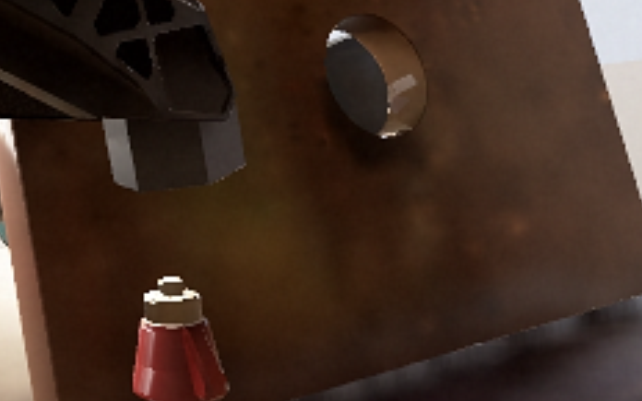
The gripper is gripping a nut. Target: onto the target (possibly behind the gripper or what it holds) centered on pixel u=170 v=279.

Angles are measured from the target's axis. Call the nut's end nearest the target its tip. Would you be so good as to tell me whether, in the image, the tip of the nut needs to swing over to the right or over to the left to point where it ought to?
It needs to swing 5° over to the left.

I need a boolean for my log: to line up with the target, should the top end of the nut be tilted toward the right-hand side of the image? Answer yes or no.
yes

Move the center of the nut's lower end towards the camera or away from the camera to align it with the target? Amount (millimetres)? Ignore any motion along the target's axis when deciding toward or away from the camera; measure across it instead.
Can't tell exactly from this view: probably between 4.0 mm towards and 8.0 mm away. A closer look or another angle would help.

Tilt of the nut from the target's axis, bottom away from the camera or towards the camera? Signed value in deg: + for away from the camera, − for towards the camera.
10

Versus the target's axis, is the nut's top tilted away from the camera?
no
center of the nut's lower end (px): (177, 175)
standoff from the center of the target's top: 20.9 mm
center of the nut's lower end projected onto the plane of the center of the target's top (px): (187, 280)
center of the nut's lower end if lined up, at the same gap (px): (160, 175)
